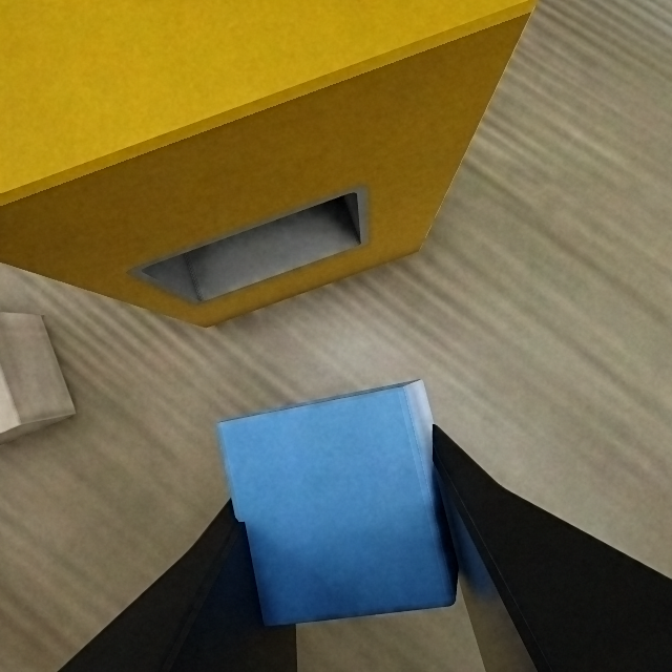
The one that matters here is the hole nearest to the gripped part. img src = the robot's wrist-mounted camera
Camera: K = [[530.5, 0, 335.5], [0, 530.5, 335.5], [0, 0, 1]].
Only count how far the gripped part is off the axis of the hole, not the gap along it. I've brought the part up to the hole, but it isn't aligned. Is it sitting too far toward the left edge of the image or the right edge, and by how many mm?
The right edge, 1.9 mm

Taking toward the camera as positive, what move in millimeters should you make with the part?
-3.8 mm

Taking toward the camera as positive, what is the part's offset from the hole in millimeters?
3.8 mm

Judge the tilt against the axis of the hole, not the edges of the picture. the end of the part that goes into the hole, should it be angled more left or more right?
left
